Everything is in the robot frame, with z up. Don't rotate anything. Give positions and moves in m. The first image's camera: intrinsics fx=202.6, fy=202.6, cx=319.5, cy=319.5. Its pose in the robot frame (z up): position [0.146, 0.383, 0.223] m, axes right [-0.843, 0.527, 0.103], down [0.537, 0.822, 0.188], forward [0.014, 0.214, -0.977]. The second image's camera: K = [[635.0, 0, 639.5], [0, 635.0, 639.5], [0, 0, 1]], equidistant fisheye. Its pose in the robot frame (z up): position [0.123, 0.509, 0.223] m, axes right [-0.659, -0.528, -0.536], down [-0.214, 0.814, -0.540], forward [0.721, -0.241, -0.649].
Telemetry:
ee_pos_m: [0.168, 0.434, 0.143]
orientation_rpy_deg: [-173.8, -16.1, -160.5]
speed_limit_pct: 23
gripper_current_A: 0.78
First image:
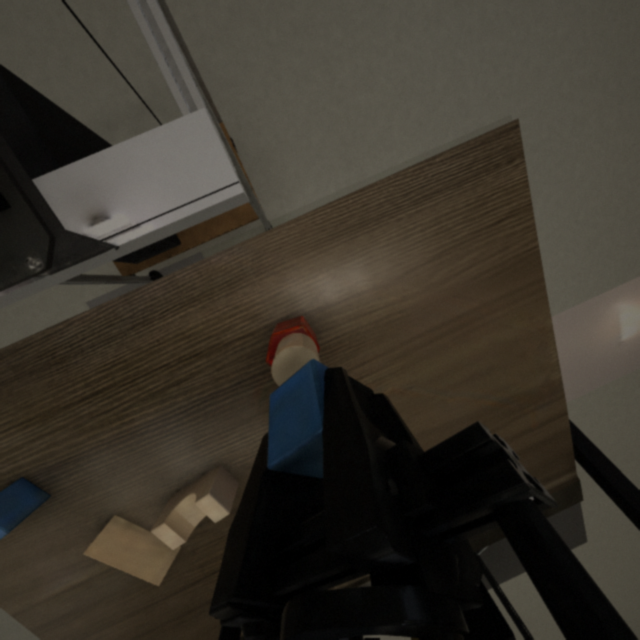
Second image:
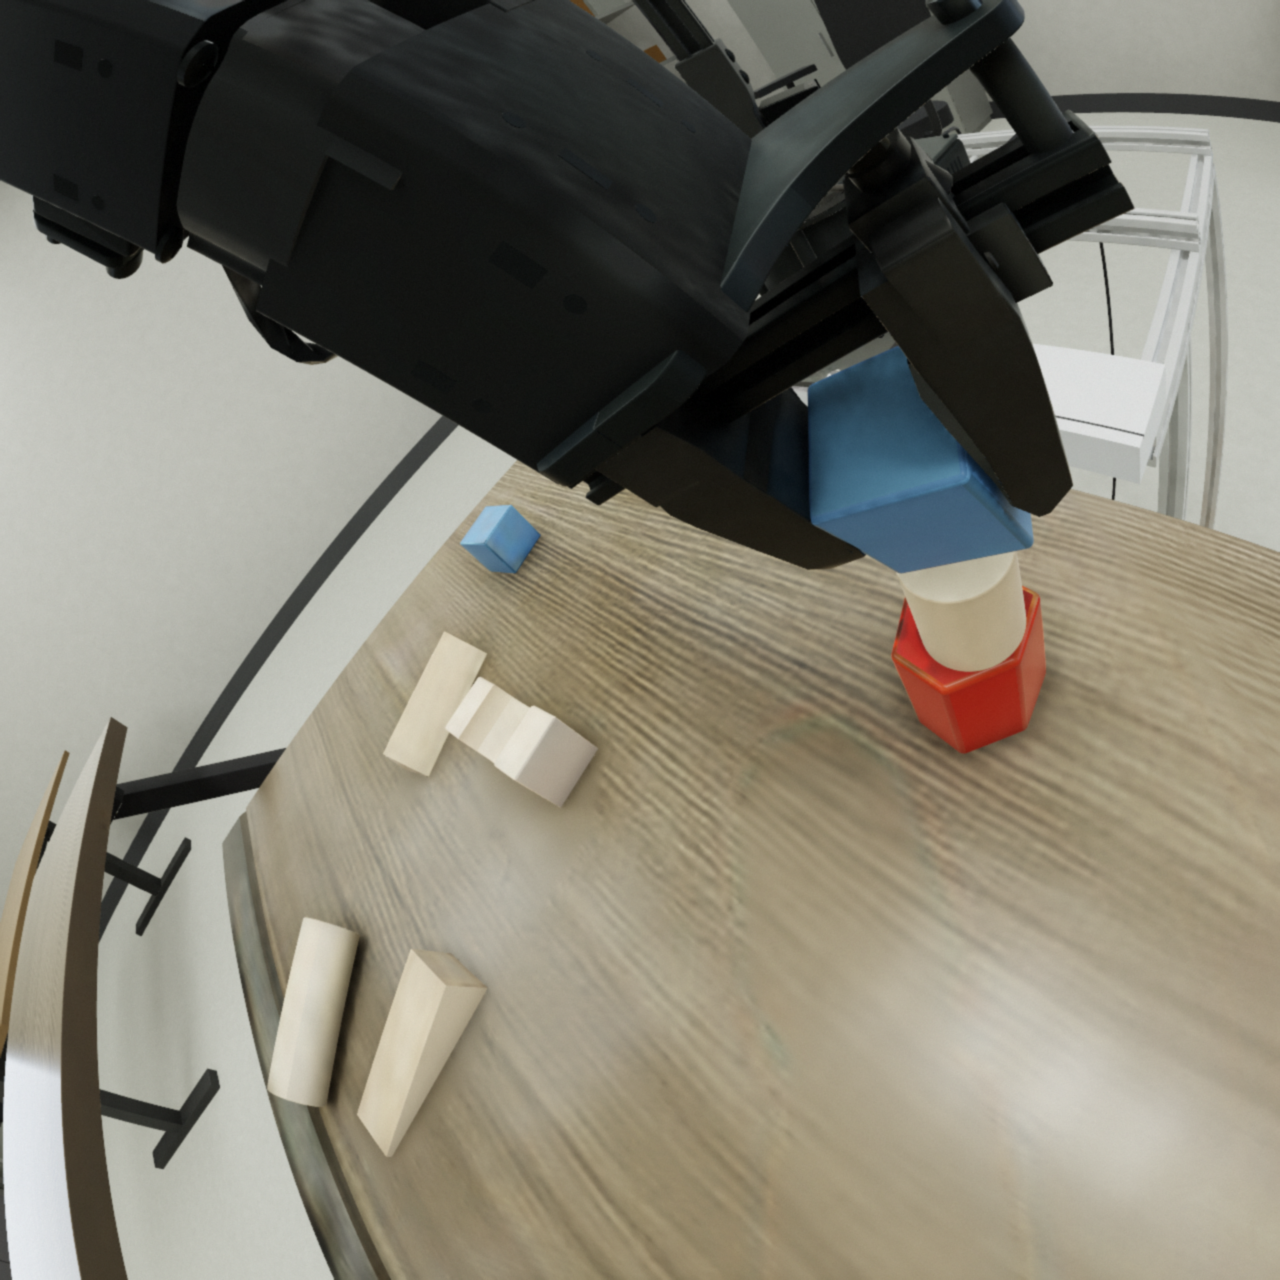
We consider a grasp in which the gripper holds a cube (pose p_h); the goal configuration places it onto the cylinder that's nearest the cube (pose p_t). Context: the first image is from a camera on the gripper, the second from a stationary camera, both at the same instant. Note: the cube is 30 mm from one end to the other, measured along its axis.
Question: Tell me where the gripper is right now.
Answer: [0.168, 0.434, 0.143]
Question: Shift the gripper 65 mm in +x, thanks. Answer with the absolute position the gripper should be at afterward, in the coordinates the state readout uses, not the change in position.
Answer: [0.233, 0.434, 0.143]
